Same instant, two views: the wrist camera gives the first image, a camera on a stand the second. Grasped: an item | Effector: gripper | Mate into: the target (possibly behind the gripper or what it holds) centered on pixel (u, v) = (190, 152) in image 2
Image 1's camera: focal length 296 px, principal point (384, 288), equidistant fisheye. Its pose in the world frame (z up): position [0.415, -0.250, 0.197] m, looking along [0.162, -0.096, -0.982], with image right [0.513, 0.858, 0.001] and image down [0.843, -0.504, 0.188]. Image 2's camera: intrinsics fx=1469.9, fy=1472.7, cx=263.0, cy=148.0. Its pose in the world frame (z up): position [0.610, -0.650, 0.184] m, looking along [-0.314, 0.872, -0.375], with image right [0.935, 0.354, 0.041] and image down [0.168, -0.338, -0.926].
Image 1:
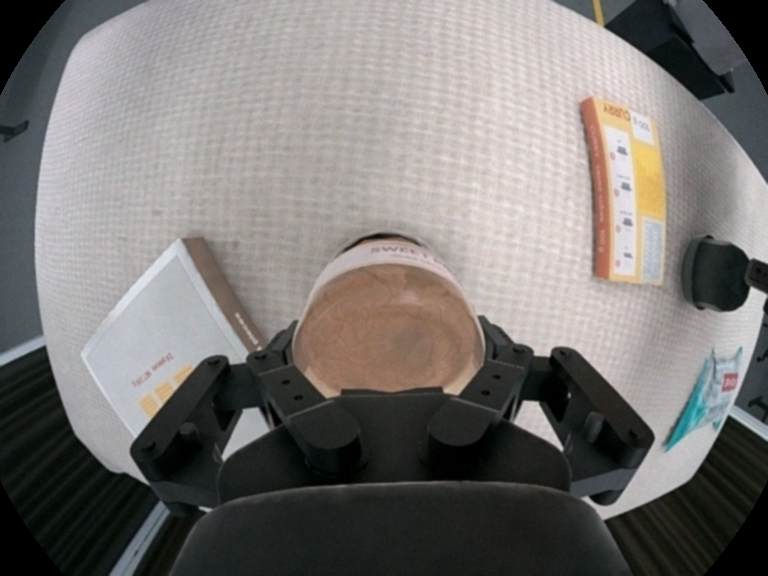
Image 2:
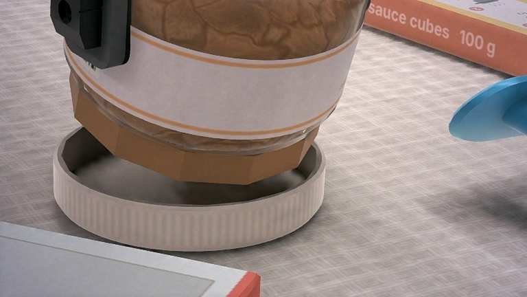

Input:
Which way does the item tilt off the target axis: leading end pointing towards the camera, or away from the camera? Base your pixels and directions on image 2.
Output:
Away

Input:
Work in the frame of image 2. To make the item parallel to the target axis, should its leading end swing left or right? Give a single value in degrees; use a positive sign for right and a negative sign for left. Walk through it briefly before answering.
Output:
Leading end at (193, 106)
30 mm back along its center line: (213, 22)
If it were straight, that would be at (196, 10)
The difference has a component of 17.1 px right
At about 3.44 px/mm, that's 17.1 / 3.44 = 5.0 mm
Its tail end leans asin(5.0 / 30) = 10° that way, so its leading end points left
So: +10

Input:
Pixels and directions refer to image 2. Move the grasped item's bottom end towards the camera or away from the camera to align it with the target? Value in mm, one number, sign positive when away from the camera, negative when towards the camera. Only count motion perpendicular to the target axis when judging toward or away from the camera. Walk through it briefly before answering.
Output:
Image 2: leading end at (193, 106), target at (190, 152)
Image 1: leading end at (387, 299), target at (385, 294)
Let g be the gap along the axis, d the offset away from image 2's camera, and s the offset to the right in image 2
s ≈ 0.6 mm
In image 2 it looks 13.7 mm out along the axis: 0.93 g + 0.38 d = 13.7
In image 1 it looks 2.7 mm out along the axis: 0.21 g - 0.77 d + 0.6 s = 2.7
Solving: g = 14.4 mm, d = 0.9 mm
So: -0.9
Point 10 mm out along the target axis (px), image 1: (385, 298)
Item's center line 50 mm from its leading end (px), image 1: (388, 354)
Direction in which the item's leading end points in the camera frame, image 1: [0.00, -0.46, 0.89]
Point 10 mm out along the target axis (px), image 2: (191, 121)
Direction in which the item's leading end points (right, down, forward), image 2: [-0.21, 0.80, 0.56]
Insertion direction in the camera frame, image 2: [-0.04, 0.93, 0.37]
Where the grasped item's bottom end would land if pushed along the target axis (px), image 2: (192, 151)
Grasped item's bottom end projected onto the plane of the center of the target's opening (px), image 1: (387, 294)

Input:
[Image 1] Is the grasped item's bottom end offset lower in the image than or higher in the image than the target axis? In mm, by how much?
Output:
Higher, 0.4 mm
